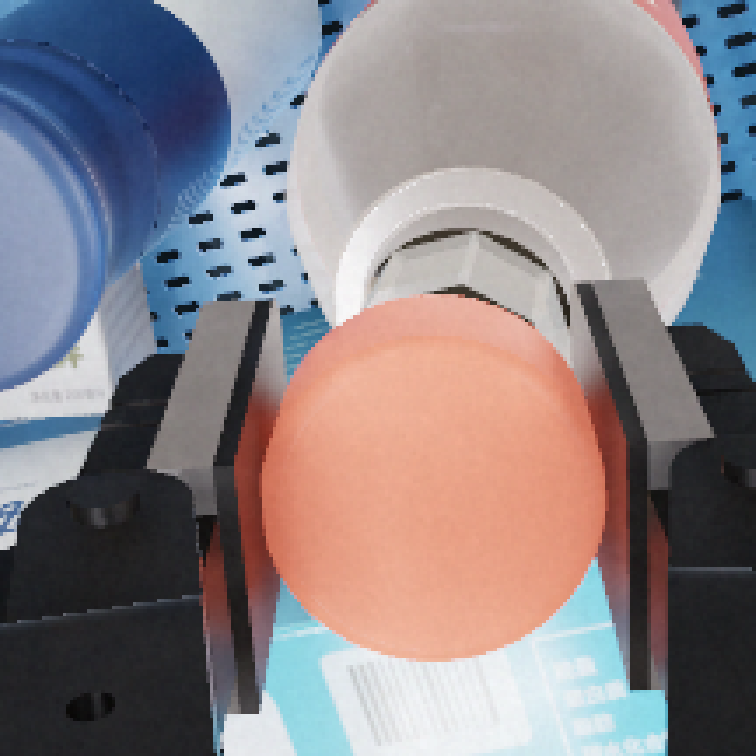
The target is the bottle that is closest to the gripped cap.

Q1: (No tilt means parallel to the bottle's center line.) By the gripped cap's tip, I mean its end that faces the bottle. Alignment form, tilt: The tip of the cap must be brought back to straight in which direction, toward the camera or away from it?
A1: The tip must be brought back 6.8° toward the camera.
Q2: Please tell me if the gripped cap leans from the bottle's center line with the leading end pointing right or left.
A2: left
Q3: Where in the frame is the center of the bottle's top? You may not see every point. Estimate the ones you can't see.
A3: x=452, y=380
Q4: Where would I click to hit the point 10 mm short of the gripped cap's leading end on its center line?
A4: x=433, y=480
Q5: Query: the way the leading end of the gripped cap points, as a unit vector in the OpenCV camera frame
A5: [-0.01, -0.24, 0.97]
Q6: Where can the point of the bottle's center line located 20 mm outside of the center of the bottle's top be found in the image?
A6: x=429, y=469
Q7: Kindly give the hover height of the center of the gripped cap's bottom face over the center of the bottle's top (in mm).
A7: 14
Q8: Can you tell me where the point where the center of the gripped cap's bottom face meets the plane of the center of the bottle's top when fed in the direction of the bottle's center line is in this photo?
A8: x=450, y=378
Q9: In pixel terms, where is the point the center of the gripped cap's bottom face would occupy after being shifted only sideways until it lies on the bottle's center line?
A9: x=436, y=442
